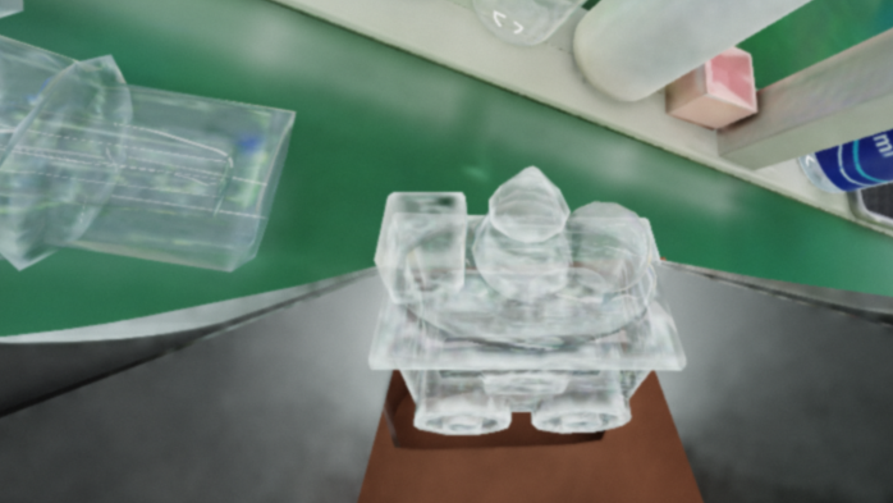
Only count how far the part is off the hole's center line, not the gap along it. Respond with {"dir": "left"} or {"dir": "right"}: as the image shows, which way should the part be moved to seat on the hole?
{"dir": "left"}
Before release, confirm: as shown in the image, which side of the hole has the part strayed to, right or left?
Right
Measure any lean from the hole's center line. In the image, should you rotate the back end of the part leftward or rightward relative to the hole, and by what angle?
Leftward, 2°
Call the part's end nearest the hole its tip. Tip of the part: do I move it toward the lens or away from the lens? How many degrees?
Toward the lens, 10°
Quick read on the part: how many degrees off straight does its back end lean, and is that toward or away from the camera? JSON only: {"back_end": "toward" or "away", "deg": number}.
{"back_end": "toward", "deg": 10}
